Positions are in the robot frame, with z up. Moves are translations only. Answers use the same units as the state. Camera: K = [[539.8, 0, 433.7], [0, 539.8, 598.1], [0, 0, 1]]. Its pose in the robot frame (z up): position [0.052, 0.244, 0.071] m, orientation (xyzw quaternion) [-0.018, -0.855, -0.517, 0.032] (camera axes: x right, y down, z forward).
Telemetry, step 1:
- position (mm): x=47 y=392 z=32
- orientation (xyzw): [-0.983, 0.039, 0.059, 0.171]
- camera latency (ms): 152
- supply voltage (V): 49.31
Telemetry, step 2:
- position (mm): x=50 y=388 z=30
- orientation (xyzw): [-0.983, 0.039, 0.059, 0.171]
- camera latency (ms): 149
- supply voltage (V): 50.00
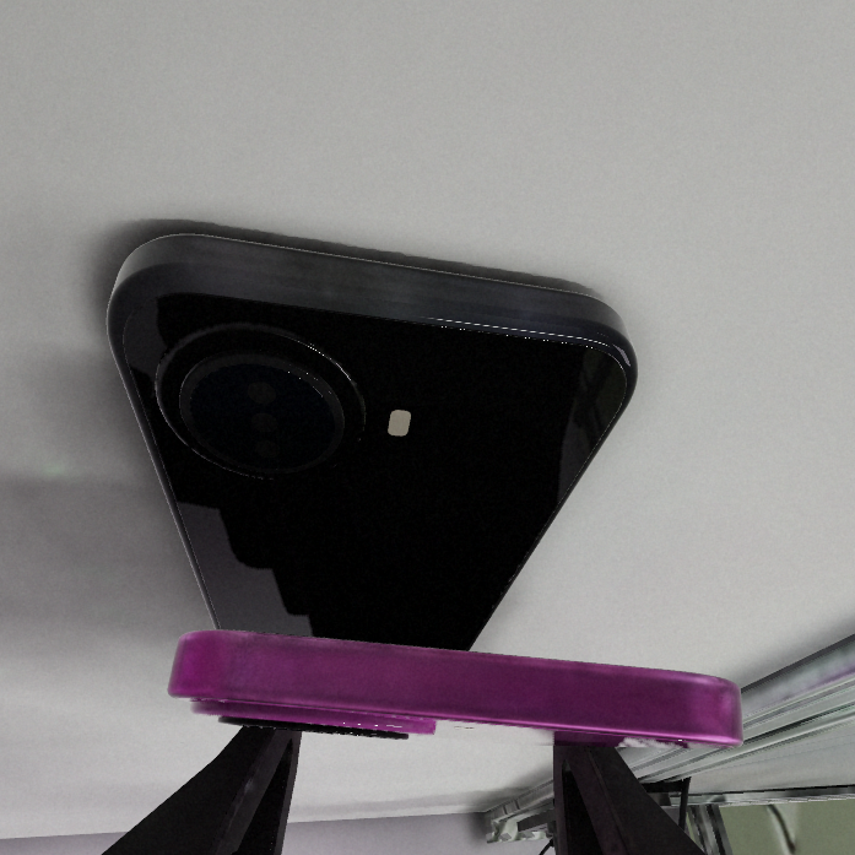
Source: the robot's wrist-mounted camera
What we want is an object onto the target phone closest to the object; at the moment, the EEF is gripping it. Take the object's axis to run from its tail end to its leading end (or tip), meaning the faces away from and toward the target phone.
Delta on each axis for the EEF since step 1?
x=3 y=-4 z=-2

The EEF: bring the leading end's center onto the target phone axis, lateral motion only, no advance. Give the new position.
x=66 y=375 z=30
